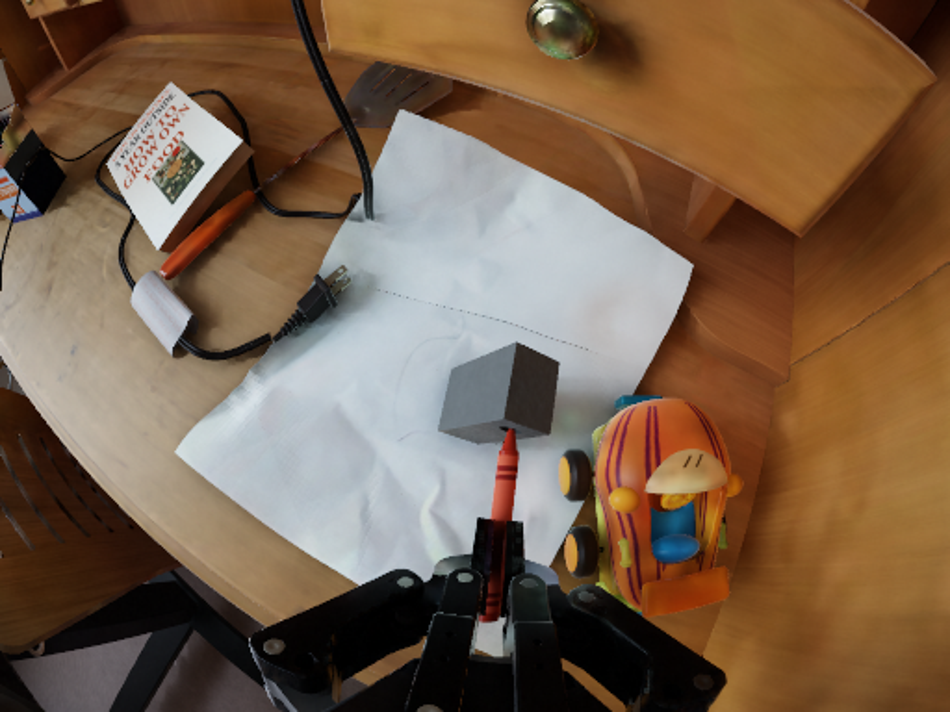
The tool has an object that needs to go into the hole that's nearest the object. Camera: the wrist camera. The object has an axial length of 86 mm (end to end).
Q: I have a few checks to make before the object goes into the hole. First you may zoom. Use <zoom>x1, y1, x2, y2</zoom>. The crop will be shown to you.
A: <zoom>430, 340, 620, 530</zoom>
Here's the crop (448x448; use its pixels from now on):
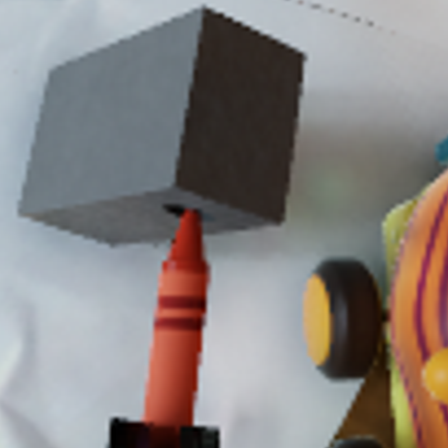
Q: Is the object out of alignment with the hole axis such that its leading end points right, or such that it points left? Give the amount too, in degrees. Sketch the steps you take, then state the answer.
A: Leading end at [192, 210]
30 mm back along its center line: [174, 367]
If it were straight, that would be at [164, 365]
The difference has a component of 10.8 px right
At about 5.5 px/mm, that's 10.8 / 5.5 = 2.0 mm
Its back end leans asin(2.0 / 30) = 4° that way, so its leading end points left
Answer: 4° left
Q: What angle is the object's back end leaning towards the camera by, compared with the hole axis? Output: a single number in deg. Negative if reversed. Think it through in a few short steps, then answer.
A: If it were straight, the object would be seen about 76° from end-on
It's seen about 78° from end-on
Its back end leans 78 - 76 = 2° farther from the camera, so its leading end points closer to the camera
Answer: -2
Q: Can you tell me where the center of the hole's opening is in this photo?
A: [189, 213]
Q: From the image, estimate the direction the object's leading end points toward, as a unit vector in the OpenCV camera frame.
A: [0.12, -0.93, 0.35]
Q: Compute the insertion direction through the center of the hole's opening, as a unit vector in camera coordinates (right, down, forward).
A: [0.19, -0.90, 0.38]
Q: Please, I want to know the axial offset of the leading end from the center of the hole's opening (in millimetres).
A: 1.3
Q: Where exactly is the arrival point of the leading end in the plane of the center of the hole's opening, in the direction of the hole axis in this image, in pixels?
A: [193, 204]
